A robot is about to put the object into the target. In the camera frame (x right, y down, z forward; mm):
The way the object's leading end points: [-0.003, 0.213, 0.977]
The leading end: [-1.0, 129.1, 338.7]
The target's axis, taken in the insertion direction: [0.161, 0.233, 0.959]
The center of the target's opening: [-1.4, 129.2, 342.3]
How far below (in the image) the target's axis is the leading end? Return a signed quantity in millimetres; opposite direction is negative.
+0.7
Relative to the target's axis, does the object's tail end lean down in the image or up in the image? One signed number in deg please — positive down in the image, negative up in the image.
+1
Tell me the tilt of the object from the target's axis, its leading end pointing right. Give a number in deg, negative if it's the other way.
-9
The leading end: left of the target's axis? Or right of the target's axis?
Right
